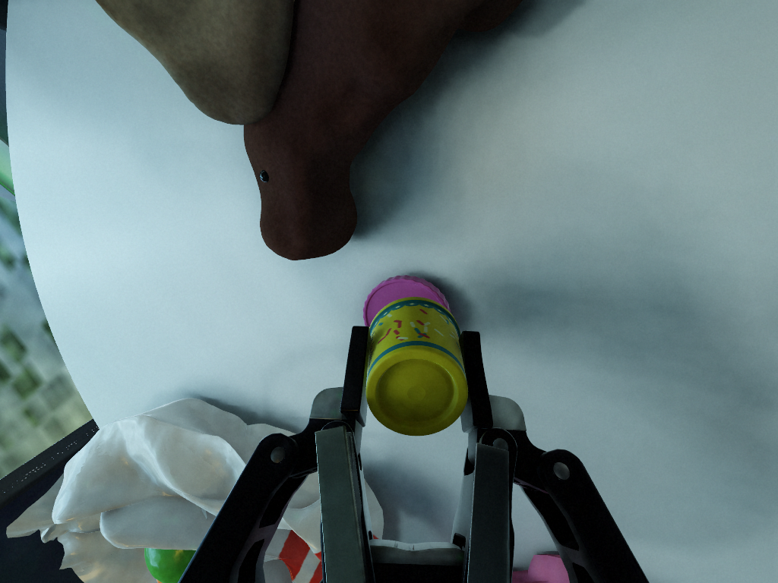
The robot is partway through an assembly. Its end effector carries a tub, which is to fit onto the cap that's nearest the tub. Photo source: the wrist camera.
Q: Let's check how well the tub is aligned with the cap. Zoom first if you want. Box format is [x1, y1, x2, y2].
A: [300, 210, 540, 450]
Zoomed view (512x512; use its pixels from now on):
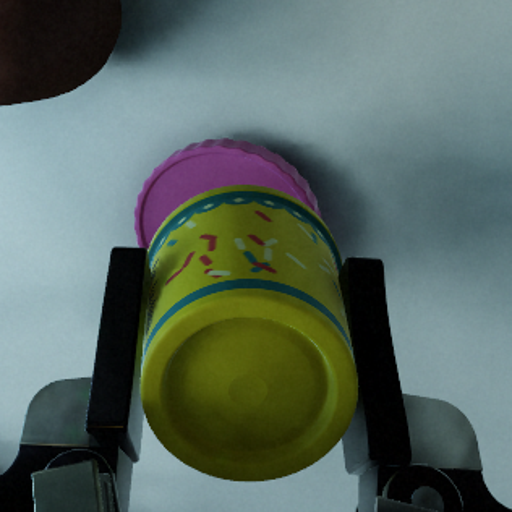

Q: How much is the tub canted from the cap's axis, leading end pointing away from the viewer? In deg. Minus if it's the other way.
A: +12

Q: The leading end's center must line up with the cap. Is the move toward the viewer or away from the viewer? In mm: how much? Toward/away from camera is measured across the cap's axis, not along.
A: Away, 5.1 mm

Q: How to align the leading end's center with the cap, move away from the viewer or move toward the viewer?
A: Away

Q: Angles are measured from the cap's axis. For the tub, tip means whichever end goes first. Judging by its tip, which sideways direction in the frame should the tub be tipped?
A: Right

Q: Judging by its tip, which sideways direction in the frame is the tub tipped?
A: Left

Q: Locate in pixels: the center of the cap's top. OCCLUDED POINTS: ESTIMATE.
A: [224, 233]

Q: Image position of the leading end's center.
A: [241, 275]

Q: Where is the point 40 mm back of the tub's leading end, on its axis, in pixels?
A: [247, 371]

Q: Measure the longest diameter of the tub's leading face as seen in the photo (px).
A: 195 px

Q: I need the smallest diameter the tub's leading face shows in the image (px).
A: 176 px

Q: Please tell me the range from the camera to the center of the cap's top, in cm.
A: 17.8 cm

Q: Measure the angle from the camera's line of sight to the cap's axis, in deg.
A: 32°

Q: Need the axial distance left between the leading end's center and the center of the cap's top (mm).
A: 22.4 mm

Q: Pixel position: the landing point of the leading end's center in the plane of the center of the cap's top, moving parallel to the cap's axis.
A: [259, 232]

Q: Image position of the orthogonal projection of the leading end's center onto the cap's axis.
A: [202, 276]
